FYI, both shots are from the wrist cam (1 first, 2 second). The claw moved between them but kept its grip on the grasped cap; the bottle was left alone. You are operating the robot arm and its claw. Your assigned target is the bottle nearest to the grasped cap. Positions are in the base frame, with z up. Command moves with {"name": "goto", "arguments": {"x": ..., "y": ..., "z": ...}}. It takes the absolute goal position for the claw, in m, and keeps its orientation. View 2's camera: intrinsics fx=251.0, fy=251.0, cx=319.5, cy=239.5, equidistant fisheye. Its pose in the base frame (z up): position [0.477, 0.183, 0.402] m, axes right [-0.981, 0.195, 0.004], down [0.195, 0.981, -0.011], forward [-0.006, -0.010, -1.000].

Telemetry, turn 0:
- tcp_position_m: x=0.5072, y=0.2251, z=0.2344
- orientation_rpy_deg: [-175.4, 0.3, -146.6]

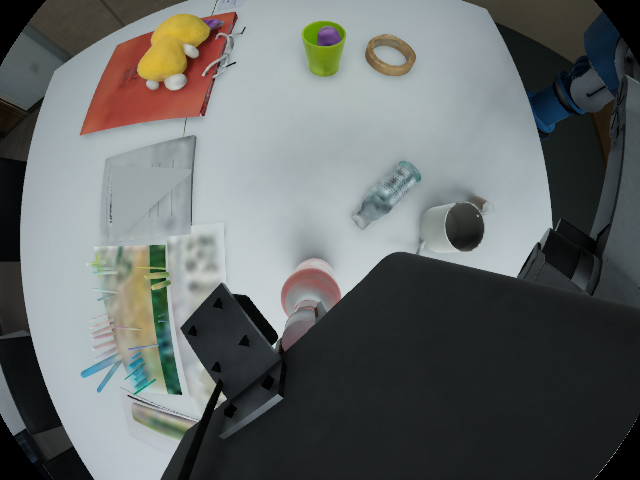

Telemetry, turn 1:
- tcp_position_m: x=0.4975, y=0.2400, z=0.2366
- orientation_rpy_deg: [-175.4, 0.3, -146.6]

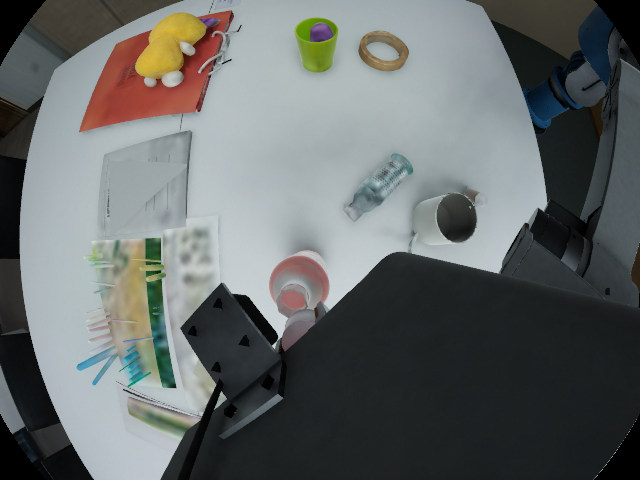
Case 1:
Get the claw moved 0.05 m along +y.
{"name": "goto", "arguments": {"x": 0.4975, "y": 0.2900, "z": 0.2366}}

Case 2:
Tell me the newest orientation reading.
[-175.4, 0.3, -146.6]

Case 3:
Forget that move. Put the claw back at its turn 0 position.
{"name": "goto", "arguments": {"x": 0.5072, "y": 0.2251, "z": 0.2344}}
